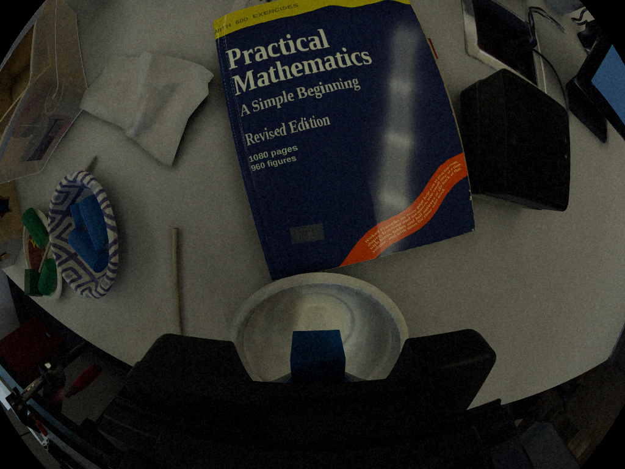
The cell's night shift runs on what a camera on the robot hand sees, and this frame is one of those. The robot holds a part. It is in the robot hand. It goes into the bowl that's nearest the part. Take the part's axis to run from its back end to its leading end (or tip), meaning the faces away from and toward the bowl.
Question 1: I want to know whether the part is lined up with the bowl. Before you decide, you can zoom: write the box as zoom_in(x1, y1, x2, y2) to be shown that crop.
zoom_in(140, 99, 510, 469)
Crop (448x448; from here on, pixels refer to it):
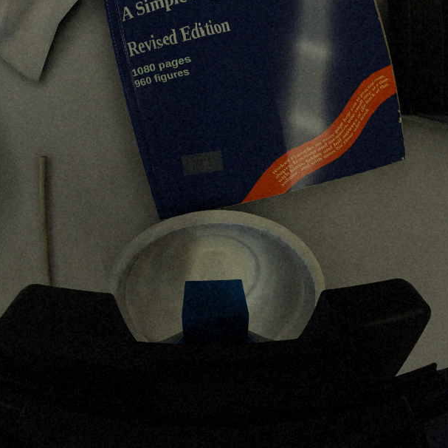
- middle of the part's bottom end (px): x=214, y=322
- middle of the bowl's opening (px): x=216, y=313
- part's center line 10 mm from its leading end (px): x=214, y=334
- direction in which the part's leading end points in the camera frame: [-0.02, -0.19, 0.98]
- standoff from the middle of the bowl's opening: 31 mm
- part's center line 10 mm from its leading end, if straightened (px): x=214, y=333
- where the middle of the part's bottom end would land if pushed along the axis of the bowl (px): x=212, y=292
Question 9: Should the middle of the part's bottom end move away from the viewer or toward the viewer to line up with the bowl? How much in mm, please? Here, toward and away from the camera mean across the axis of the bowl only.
19 mm away
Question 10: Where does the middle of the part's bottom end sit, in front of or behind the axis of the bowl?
in front
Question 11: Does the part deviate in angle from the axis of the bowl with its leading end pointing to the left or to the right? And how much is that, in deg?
0°
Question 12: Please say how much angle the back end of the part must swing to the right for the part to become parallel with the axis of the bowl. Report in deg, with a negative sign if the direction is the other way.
0
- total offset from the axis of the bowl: 19 mm
